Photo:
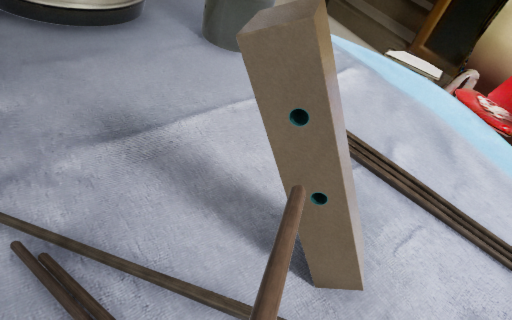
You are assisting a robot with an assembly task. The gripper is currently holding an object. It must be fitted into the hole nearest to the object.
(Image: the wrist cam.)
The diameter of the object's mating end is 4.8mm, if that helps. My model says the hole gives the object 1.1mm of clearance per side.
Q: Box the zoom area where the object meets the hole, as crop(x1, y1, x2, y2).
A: crop(210, 60, 440, 290)
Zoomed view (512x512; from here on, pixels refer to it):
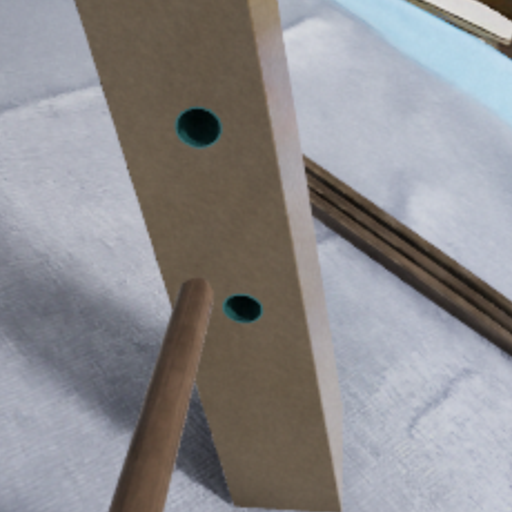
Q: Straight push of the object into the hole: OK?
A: No. Swing the object's tail end 3 degrees away from the viewer, pivoting on its leading end. Move the object 5.8 mm to the left and 2.2 mm toward the viewer. Then push it straight in.
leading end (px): (198, 287)
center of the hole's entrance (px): (198, 127)
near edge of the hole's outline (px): (202, 109)
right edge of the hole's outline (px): (219, 132)
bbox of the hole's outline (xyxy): [177, 108, 219, 146]
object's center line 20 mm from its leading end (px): (166, 402)
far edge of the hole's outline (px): (194, 145)
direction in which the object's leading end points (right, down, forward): [0.28, -0.55, 0.79]
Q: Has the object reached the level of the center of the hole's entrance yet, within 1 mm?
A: no
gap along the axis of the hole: 34.8 mm
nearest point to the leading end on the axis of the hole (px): (157, 263)
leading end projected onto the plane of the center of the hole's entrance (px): (229, 147)
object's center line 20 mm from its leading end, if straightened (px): (170, 410)
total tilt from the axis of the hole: 4 degrees
